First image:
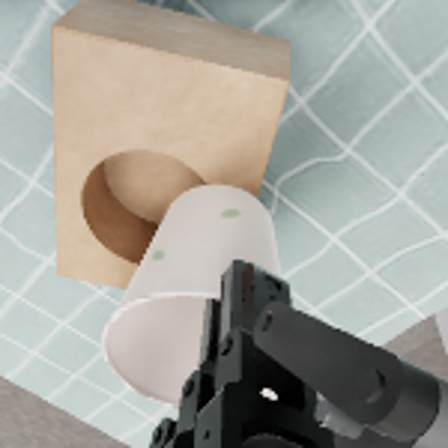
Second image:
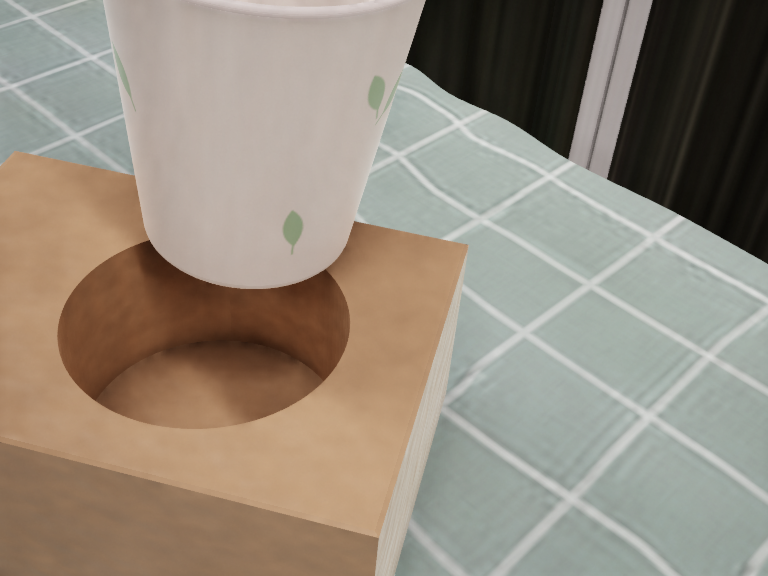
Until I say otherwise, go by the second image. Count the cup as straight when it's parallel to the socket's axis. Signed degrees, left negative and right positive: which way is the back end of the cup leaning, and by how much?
+4°
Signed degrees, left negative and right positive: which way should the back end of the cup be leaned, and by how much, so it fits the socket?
-4°
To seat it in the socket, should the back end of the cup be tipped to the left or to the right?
left
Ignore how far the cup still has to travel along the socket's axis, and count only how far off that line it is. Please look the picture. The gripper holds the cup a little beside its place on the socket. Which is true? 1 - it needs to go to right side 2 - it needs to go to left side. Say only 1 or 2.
2
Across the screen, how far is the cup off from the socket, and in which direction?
10.9 mm to the right
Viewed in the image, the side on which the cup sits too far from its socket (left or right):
Right
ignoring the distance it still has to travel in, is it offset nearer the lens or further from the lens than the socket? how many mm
further from the lens, 31.9 mm
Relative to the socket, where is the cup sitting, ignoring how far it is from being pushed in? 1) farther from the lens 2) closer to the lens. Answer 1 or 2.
1
